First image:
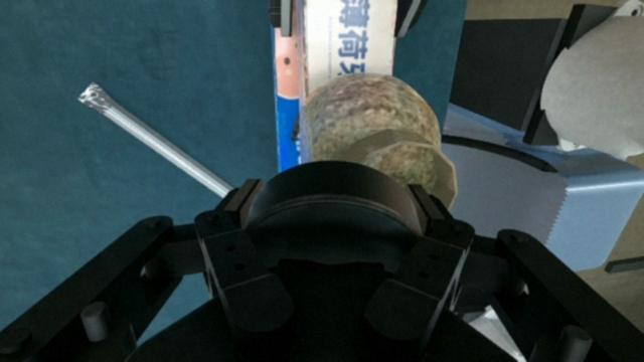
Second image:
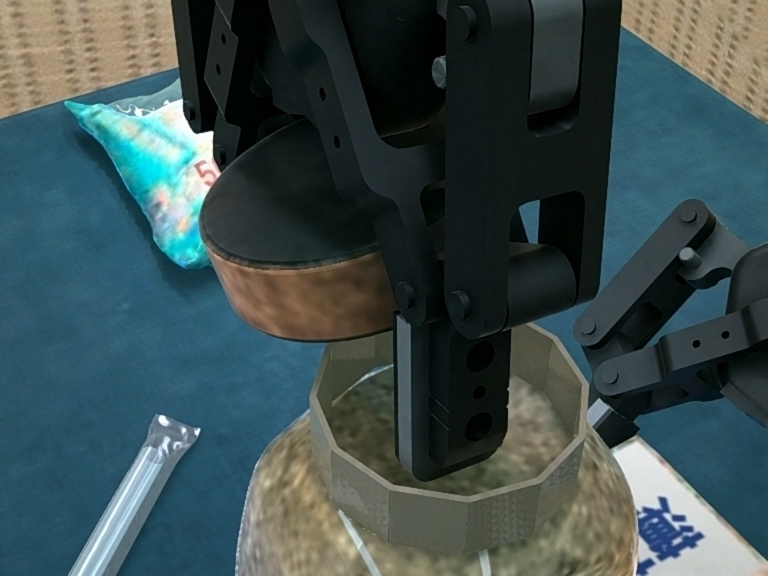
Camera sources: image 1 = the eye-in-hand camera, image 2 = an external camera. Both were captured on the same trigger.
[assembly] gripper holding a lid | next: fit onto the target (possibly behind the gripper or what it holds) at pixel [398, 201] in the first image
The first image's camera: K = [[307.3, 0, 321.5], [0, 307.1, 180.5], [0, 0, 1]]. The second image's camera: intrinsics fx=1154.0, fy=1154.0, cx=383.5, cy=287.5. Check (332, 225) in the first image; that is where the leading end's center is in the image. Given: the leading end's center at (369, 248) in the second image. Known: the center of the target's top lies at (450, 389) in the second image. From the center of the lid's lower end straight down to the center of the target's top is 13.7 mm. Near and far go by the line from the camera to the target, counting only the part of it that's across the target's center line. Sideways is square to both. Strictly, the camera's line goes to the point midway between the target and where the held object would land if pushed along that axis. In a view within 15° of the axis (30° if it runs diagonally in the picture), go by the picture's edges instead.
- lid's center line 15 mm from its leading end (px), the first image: (331, 256)
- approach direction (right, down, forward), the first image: [-0.19, -0.45, 0.87]
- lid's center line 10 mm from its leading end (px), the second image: (356, 211)
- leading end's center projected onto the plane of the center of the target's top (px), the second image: (368, 295)
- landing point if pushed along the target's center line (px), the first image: (325, 207)
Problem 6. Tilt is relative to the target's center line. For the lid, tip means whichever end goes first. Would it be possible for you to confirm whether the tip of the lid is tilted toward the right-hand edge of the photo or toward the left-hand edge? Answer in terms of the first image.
It is tilted toward the right-hand edge.
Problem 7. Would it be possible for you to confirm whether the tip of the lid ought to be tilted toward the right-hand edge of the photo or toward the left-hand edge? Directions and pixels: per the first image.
It ought to be tilted toward the left-hand edge.
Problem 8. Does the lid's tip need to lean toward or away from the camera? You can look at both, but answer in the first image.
It needs to lean away from the camera.
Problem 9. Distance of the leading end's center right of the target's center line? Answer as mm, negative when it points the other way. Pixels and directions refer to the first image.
-30
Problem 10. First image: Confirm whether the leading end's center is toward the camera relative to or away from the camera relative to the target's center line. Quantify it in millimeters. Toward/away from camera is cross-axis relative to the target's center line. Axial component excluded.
toward, 17 mm
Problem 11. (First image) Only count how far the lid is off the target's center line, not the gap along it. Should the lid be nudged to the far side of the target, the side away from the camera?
Yes
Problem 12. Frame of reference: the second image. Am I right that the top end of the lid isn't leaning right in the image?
Yes
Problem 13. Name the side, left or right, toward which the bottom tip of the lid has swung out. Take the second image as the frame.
right
